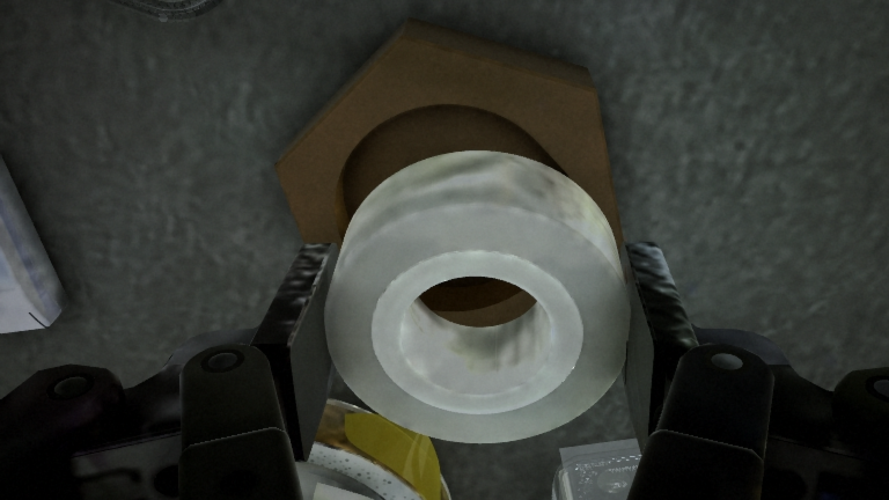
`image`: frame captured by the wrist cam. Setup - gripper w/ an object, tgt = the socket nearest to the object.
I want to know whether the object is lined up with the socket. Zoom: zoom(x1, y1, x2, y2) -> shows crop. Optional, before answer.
zoom(280, 0, 760, 480)
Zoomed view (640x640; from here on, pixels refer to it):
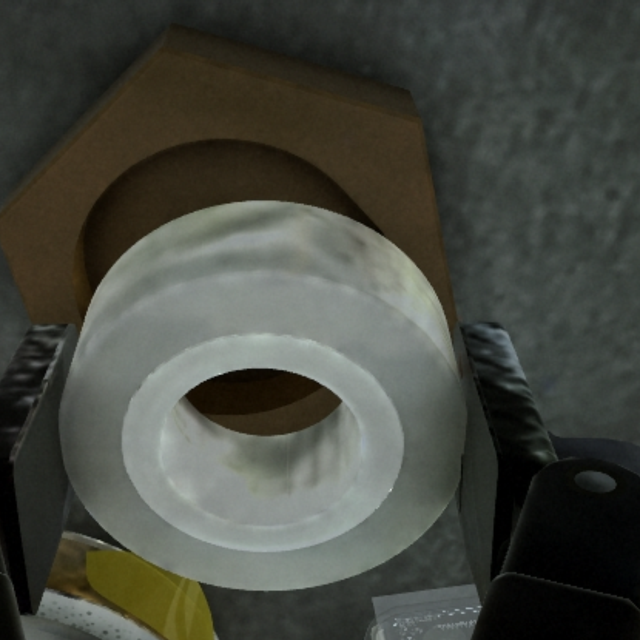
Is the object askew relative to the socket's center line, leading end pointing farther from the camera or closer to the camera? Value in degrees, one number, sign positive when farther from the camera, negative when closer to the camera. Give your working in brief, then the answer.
If it were straight, the object would be seen about 30° from end-on
It's seen about 35° from end-on
Its tail end leans 35 - 30 = 5° farther from the camera, so its leading end points closer to the camera
Answer: -5
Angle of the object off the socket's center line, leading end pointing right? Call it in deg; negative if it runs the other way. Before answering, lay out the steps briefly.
Leading end at [271, 364]
10 mm back along its center line: [270, 405]
If it were straight, that would be at [271, 400]
The difference has a component of 0.2 px left
At about 7.29 px/mm, that's 0.2 / 7.29 = 0.0 mm
Its tail end leans asin(0.0 / 10) = 0° that way
Answer: 0
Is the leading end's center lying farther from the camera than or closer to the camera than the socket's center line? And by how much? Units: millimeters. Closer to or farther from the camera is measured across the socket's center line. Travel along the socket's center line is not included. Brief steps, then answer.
Leading end at [271, 364], socket at [231, 286]
Gap along the axis ≈ 34.5 mm
Pushed straight in, it lands at [272, 265]
Its miss has a component of 22.4 px closer to the camera
Scale that way ≈ 5.17 px/mm
Offset = 22.4 / 5.17 = 4.3 mm
Answer: 4.3 mm closer
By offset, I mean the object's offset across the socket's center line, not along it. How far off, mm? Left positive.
-7.0 mm
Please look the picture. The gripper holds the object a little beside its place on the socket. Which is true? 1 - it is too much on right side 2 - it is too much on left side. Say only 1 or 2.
1
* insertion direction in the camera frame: [0.05, -0.47, 0.88]
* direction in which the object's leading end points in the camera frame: [0.05, -0.55, 0.84]
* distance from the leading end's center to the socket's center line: 8.2 mm
